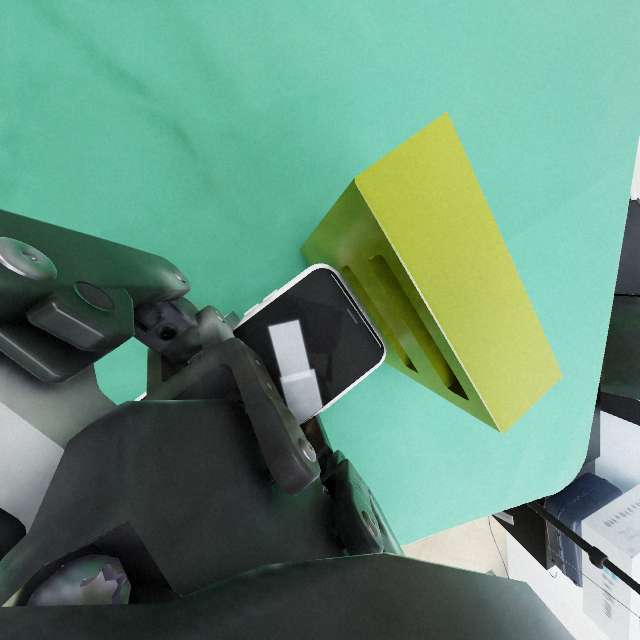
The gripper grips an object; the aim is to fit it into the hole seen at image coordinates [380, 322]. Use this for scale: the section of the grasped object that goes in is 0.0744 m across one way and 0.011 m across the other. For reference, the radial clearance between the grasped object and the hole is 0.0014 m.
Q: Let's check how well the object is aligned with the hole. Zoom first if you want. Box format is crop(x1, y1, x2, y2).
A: crop(230, 180, 460, 410)
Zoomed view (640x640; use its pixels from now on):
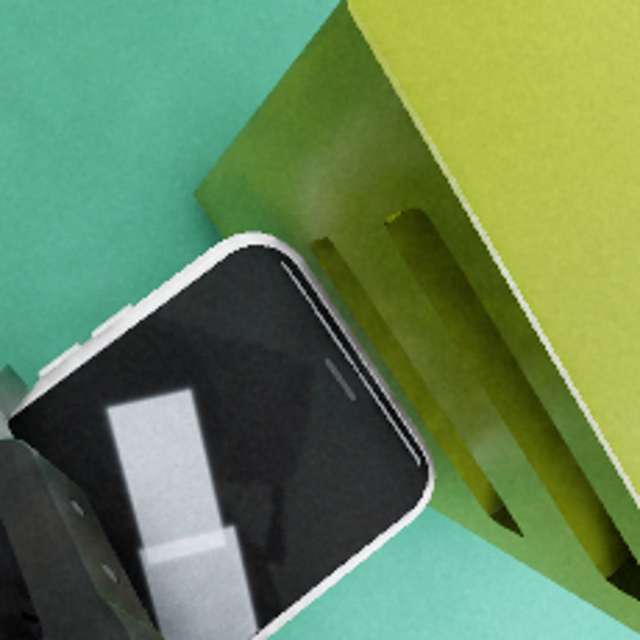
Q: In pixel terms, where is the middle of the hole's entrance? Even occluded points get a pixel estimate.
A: x=419, y=395
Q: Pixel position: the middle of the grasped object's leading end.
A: x=362, y=353
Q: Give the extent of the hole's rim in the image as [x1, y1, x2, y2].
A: [304, 235, 528, 540]
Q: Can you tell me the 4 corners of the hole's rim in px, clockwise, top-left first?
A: x=304, y=243, x=328, y=235, x=528, y=540, x=489, y=519
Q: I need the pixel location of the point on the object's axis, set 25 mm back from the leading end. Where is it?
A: x=271, y=423
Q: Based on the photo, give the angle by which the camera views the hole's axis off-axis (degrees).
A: 72
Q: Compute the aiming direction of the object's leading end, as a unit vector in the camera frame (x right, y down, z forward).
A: [0.79, -0.60, 0.06]
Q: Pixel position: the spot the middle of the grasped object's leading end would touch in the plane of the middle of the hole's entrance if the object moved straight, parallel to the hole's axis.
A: x=369, y=348
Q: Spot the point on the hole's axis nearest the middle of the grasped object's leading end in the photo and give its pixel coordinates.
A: x=412, y=401
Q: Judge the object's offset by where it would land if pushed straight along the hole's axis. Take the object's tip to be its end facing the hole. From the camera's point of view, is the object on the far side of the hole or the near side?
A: The far side
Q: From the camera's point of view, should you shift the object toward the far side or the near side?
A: The near side
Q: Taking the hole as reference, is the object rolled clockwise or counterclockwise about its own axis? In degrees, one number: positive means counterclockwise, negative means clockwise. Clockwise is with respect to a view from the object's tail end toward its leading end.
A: 0
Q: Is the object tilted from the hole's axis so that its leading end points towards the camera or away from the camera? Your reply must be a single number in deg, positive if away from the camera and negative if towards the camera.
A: -3
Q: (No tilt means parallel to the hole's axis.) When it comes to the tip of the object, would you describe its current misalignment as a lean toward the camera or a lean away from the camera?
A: Toward
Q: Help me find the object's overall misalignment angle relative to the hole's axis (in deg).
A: 3
